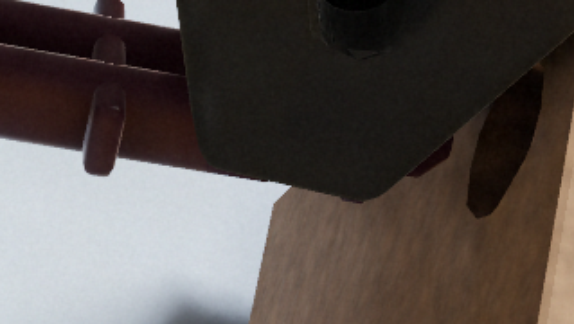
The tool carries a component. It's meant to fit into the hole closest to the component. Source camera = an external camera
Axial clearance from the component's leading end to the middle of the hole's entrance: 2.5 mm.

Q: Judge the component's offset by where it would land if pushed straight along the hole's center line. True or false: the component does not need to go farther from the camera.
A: True

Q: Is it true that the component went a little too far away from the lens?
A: Yes

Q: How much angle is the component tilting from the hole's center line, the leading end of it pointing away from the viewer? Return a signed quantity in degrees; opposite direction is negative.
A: -4

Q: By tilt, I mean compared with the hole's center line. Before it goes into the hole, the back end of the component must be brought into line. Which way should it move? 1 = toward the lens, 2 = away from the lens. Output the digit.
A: 1

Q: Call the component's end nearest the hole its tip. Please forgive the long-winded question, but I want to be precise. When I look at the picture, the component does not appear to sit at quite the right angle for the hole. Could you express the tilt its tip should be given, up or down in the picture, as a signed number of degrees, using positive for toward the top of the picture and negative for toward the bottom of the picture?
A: -9°

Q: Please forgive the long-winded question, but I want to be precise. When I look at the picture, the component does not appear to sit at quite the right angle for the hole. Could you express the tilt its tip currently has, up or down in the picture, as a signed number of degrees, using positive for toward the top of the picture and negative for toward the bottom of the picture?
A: +9°
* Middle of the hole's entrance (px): (504, 138)
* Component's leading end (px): (449, 144)
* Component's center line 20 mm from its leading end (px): (195, 100)
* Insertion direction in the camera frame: [0.90, 0.27, 0.35]
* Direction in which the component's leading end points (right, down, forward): [0.96, 0.13, 0.26]
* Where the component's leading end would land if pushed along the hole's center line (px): (478, 154)
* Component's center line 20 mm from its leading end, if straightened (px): (209, 59)
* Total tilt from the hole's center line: 10 degrees
